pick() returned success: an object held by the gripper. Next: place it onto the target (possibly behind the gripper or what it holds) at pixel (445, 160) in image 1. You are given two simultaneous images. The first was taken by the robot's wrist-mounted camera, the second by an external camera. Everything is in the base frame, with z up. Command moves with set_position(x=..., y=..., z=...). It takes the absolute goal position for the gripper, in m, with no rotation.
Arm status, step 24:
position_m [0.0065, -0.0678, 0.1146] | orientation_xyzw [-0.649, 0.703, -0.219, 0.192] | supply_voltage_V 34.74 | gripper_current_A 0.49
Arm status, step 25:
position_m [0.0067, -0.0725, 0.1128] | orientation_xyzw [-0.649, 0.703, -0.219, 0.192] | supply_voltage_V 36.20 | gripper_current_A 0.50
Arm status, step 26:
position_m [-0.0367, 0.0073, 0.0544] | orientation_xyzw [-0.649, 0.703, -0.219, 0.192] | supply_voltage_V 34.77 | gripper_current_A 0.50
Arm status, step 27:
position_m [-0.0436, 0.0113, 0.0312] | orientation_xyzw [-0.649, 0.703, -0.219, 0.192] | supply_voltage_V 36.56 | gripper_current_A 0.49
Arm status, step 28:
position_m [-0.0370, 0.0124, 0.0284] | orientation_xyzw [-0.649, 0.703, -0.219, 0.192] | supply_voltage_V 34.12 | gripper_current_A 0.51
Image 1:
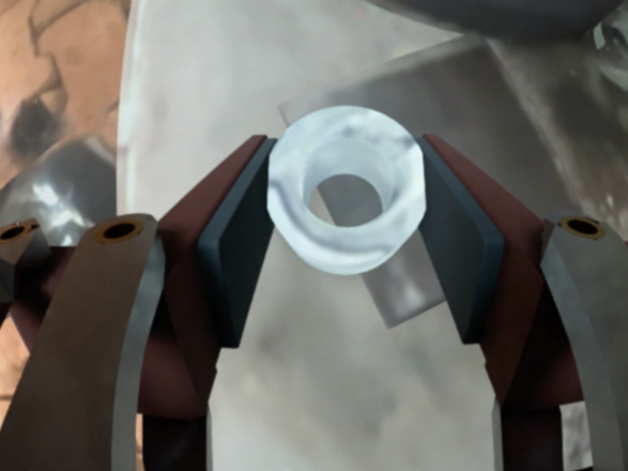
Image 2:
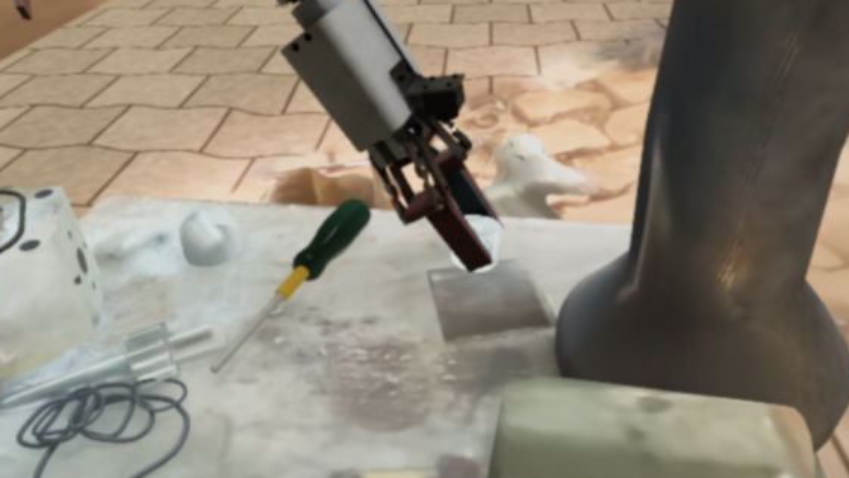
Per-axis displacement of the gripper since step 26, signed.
[-0.0003, 0.0051, -0.0260]
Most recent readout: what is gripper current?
0.51 A
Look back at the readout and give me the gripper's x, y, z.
[-0.0370, 0.0124, 0.0284]
